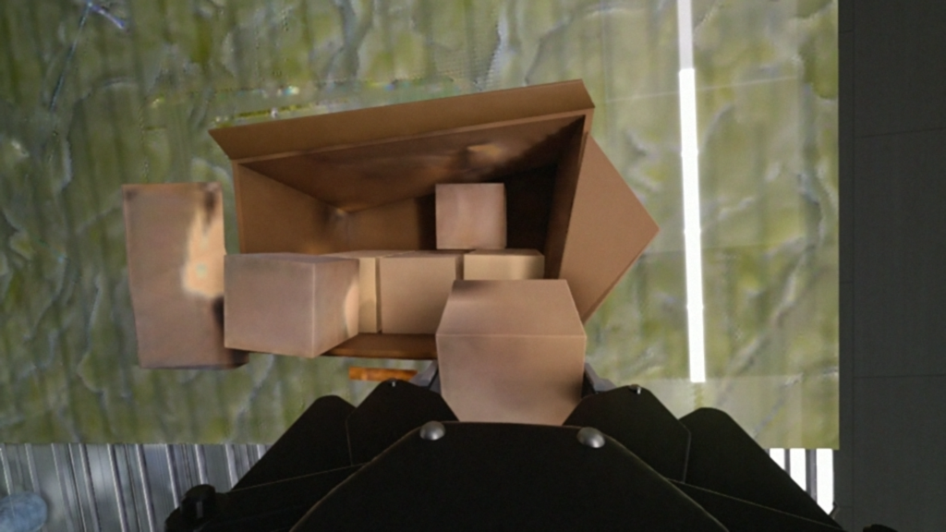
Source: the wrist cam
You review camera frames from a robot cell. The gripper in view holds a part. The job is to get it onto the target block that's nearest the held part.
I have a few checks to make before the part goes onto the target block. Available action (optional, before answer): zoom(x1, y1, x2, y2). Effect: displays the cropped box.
zoom(390, 230, 590, 430)
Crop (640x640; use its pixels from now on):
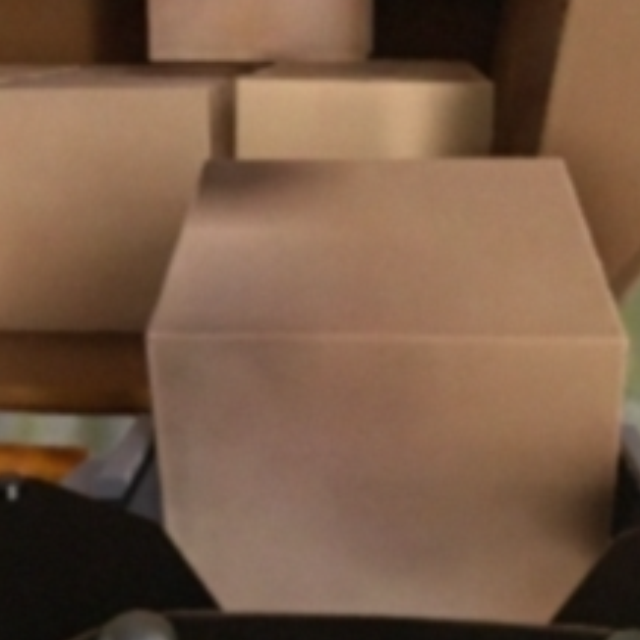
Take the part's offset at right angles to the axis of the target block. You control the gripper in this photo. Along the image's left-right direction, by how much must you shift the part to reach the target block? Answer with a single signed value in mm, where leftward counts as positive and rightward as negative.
+5.8 mm
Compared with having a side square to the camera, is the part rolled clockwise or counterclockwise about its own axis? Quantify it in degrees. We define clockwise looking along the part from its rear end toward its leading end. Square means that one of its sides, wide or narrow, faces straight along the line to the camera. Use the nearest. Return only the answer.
0°
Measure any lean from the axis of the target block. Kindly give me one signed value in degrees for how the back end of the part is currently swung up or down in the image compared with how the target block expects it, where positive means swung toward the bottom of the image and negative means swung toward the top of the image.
+17°
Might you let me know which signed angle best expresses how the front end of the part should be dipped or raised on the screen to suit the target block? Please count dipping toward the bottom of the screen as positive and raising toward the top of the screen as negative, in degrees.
+17°
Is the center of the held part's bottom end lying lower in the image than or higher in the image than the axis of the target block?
Lower
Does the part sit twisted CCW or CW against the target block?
It sits twisted 2° CCW.
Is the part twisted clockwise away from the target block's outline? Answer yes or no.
No
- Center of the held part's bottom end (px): [381, 304]
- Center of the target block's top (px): [360, 207]
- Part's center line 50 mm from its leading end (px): [382, 494]
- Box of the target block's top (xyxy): [234, 77, 491, 338]
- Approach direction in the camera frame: [0.12, -0.09, 0.99]
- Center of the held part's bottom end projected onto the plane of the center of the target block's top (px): [386, 249]
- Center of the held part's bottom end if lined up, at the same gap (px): [349, 252]
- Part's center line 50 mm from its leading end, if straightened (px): [373, 397]
